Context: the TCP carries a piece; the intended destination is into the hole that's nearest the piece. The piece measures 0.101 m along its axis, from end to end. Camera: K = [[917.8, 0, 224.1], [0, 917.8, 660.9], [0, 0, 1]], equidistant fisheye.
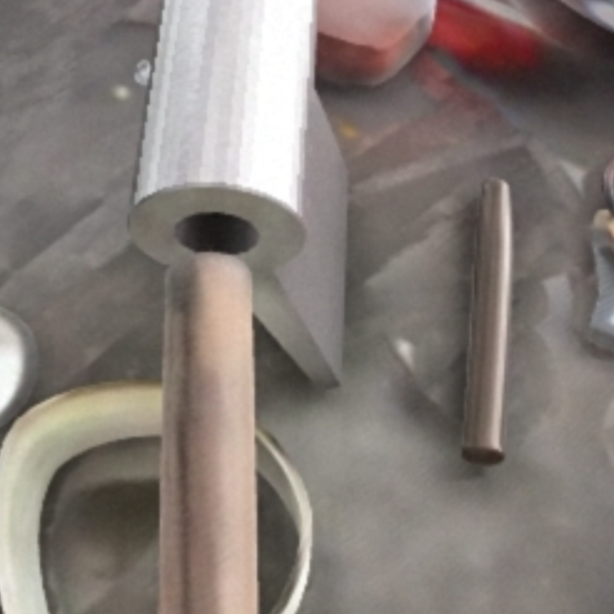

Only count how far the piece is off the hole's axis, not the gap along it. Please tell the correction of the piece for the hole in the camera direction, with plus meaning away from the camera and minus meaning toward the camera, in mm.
+5.7 mm
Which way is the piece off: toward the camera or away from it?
Toward the camera, 5.7 mm.
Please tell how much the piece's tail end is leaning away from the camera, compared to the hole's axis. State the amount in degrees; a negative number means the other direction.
-7.8
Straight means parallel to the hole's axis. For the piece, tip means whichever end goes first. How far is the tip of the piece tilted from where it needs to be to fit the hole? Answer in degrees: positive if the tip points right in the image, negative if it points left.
-4.2°
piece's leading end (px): (208, 277)
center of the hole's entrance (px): (216, 234)
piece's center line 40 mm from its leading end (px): (208, 569)
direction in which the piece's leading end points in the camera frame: [-0.01, -0.98, 0.21]
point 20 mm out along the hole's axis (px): (204, 363)
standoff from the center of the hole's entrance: 10.0 mm
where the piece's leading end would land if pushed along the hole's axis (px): (214, 213)
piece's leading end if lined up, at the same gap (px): (210, 296)
